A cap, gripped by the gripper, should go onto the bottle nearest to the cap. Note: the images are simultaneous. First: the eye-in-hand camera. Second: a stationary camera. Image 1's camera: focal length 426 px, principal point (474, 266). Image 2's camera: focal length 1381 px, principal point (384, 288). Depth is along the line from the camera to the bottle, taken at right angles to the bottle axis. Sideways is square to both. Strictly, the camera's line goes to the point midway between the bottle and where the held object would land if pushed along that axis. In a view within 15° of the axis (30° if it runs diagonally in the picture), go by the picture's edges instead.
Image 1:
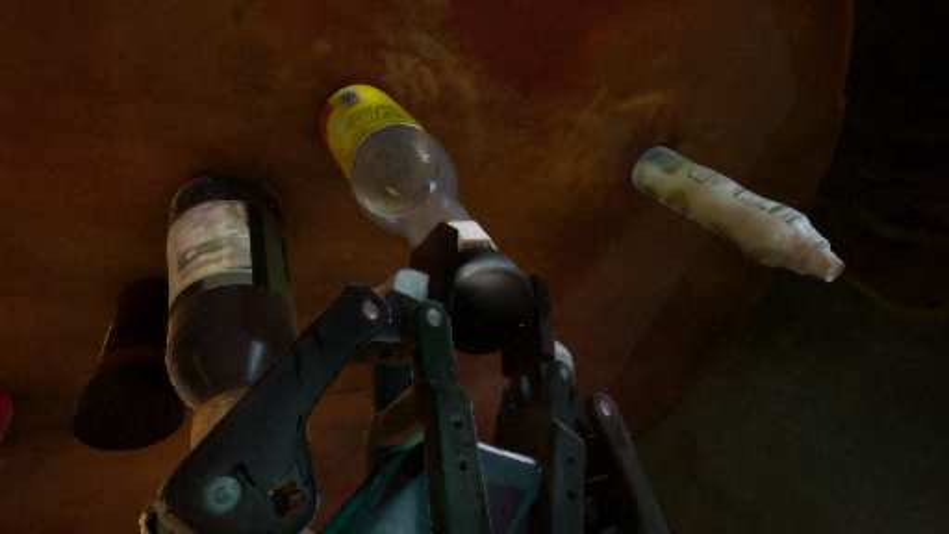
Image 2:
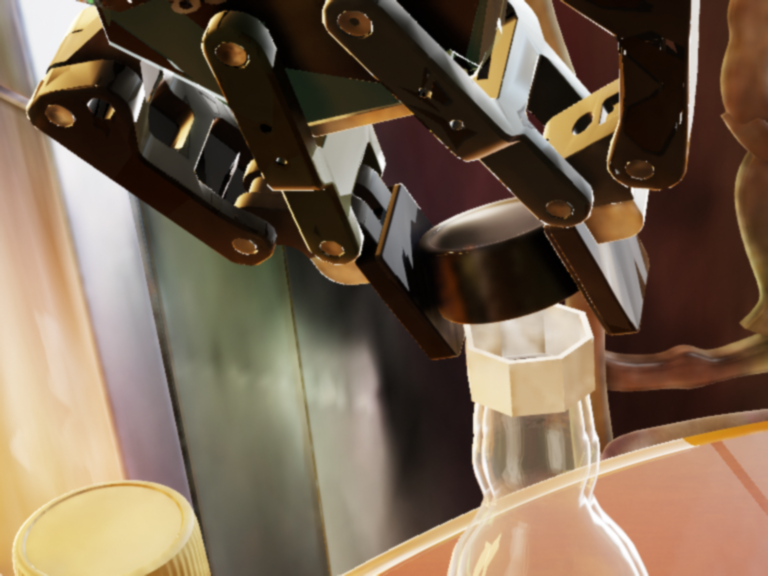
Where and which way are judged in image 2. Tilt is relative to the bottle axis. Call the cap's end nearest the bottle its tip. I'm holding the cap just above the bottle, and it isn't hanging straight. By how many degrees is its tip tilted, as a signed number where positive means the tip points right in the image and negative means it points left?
12°
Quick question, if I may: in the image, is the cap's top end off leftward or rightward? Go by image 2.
It is off 12° leftward.
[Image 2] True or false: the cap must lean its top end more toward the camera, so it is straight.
True
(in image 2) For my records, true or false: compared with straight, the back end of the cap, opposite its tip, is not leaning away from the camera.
False
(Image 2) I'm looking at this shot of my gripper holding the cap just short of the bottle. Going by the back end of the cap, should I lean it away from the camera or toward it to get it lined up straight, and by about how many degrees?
Toward the camera, 9°
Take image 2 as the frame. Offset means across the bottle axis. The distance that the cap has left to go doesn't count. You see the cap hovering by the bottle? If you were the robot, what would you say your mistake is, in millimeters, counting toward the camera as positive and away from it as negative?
+2.2 mm
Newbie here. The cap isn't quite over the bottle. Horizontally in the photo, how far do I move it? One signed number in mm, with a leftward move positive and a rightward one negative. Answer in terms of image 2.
-2.1 mm
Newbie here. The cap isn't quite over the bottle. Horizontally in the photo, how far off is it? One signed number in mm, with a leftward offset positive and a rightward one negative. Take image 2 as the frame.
+2.1 mm
